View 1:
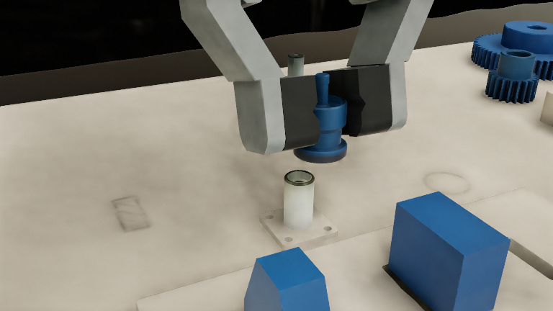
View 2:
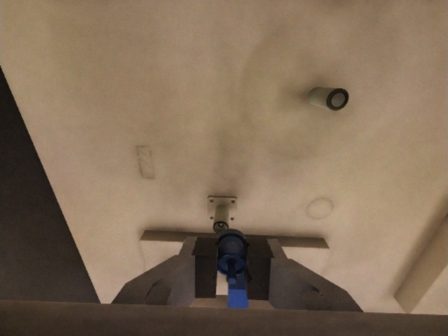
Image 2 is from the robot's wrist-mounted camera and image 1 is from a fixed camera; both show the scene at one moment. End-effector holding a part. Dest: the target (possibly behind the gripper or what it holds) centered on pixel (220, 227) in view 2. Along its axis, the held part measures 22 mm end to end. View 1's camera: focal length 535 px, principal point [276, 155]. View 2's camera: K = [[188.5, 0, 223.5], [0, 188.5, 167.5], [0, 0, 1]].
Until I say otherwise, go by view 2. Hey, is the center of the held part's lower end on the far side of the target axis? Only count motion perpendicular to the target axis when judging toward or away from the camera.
Yes
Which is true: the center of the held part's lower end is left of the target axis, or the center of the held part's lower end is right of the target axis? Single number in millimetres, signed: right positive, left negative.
5
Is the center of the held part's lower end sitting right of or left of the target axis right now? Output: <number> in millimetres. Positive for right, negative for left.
5
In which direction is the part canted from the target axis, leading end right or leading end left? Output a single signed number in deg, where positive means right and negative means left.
-1
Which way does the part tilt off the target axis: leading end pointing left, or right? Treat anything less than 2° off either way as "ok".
ok
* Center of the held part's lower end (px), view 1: [319, 153]
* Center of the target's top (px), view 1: [299, 176]
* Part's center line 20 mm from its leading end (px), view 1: [321, 81]
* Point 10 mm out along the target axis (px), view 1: [300, 143]
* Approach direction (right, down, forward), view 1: [-0.01, 0.89, 0.45]
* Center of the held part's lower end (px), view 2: [231, 239]
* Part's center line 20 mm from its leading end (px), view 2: [231, 276]
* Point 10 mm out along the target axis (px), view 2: [219, 243]
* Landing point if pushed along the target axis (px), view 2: [231, 230]
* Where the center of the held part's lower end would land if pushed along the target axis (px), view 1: [318, 174]
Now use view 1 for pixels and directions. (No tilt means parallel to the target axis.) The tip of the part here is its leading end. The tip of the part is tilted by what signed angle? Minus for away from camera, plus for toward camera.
+4°
